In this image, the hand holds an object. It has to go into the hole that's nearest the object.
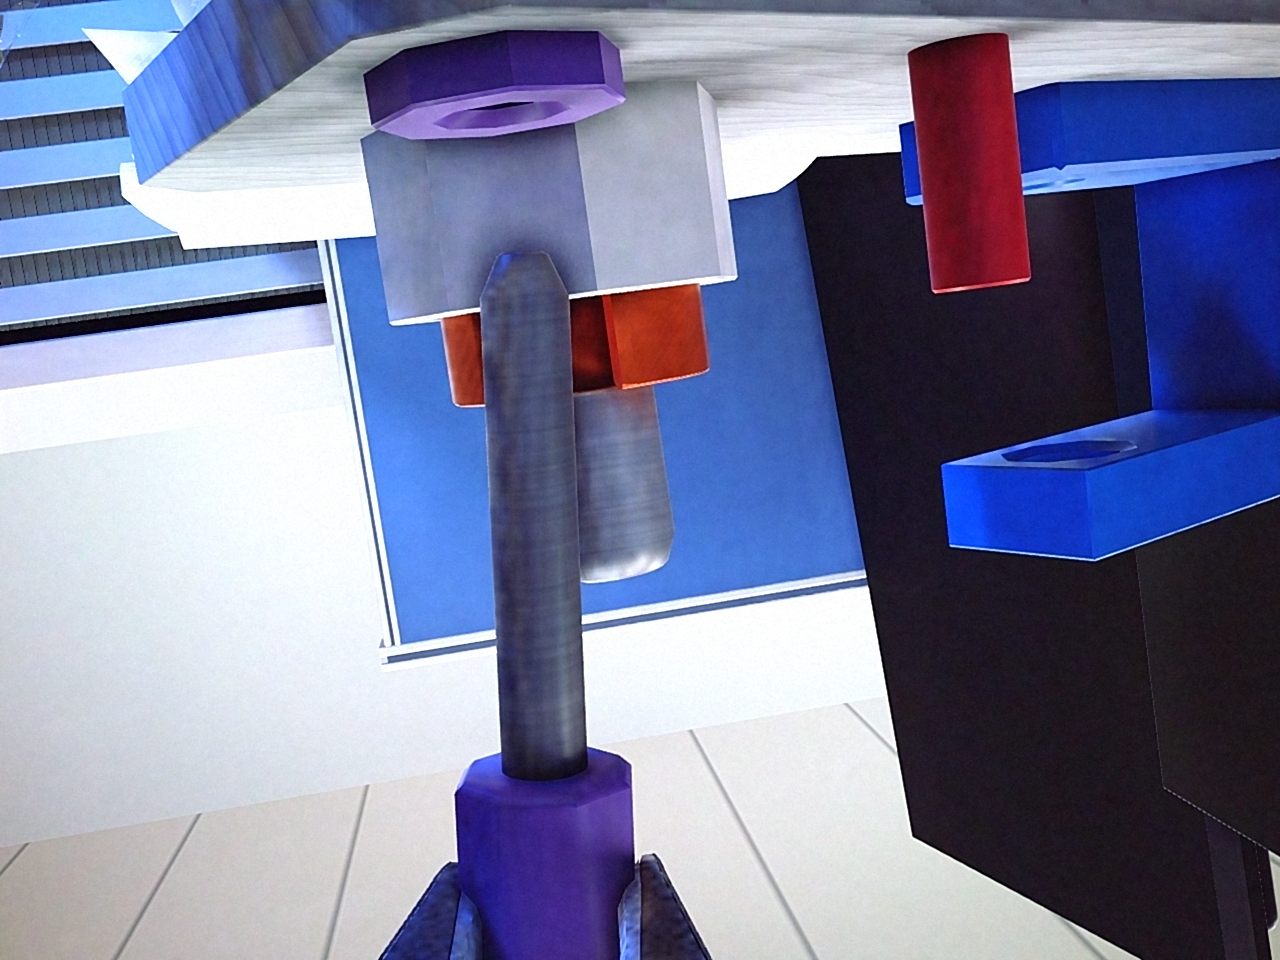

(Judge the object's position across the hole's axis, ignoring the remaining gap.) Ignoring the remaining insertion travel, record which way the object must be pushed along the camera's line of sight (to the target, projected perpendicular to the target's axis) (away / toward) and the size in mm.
Toward, 1.7 mm
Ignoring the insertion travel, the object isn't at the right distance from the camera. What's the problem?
It's too far from the camera.
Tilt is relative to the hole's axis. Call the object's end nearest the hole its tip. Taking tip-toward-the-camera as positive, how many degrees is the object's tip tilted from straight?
-2 degrees
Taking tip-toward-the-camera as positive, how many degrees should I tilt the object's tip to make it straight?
2 degrees
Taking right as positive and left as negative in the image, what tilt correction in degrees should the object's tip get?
-6°
